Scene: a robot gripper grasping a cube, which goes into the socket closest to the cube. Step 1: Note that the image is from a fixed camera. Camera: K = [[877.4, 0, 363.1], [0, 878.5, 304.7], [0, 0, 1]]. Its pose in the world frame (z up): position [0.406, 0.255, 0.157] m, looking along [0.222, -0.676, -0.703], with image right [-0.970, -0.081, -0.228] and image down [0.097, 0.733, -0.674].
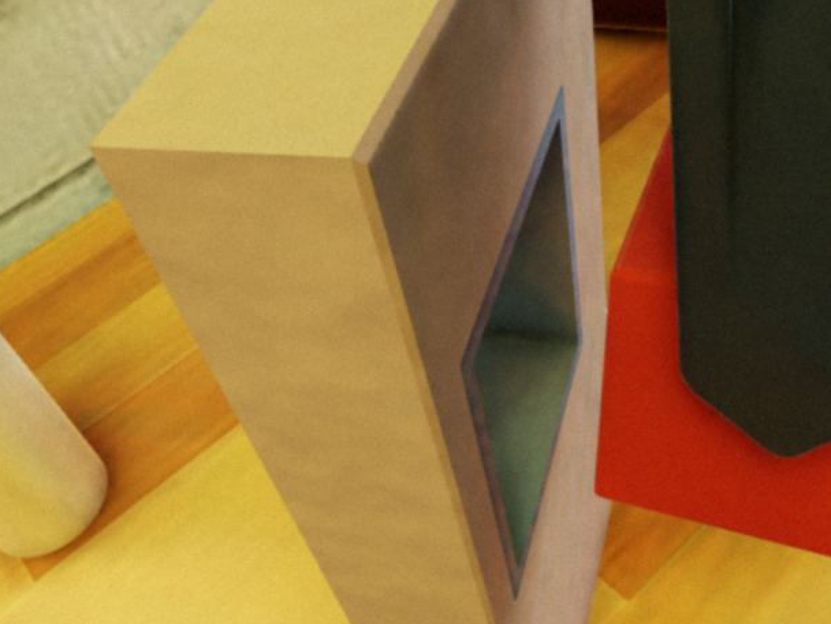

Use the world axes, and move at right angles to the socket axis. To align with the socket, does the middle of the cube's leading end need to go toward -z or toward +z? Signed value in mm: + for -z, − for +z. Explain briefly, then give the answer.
Move toward the bottom of the picture ≈ 5.7 mm, along [0.21, 0.74, -0.64]
Move further from the camera ≈ -6.6 mm, along [-0.17, -0.62, -0.76]
z: 5.7 × -0.64 + -6.6 × -0.76 = 1.4 mm
Answer: -1.4
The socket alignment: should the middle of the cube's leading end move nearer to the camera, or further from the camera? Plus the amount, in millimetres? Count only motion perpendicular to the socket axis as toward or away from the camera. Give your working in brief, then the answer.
Leading end at (629, 307), socket at (538, 350)
Gap along the axis ≈ 8.0 mm
Pushed straight in, it lands at (556, 300)
Its miss has a component of 12.3 px further from the camera
Scale that way ≈ 1.85 px/mm
Offset = 12.3 / 1.85 = 6.6 mm
Answer: 6.6 mm nearer
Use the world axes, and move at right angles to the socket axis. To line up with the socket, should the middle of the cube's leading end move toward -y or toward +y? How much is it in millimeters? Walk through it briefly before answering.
Move toward the bottom of the picture ≈ 5.7 mm, along [0.21, 0.74, -0.64]
Move further from the camera ≈ -6.6 mm, along [-0.17, -0.62, -0.76]
y: 5.7 × 0.74 + -6.6 × -0.62 = 8.3 mm
Answer: 8.3 mm +y
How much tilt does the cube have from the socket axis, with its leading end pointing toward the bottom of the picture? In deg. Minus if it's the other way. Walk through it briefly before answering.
Leading end at (629, 307)
10 mm back along its center line: (727, 325)
If it were straight, that would be at (728, 317)
The difference has a component of 7.7 px toward the bottom of the picture
At about 9.55 px/mm, that's 7.7 / 9.55 = 0.8 mm
Its tail end leans asin(0.8 / 10) = 5° that way, so its leading end points toward the top of the picture
Answer: -5
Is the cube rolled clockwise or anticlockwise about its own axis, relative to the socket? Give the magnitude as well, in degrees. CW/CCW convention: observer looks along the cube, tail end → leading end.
8° clockwise
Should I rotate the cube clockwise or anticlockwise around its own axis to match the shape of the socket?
Anticlockwise
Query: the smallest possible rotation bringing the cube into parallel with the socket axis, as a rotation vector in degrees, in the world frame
[1, 3, 3]
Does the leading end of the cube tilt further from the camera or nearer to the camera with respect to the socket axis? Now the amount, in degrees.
0°
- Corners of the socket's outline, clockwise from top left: (559, 115), (578, 342), (518, 572), (472, 362)
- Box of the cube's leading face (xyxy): [591, 117, 668, 497]
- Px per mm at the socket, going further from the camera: 2.0
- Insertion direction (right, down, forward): [-0.91, -0.10, 0.40]
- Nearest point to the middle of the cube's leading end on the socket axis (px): (616, 360)
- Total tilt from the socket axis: 5°
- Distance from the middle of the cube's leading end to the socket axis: 8.7 mm
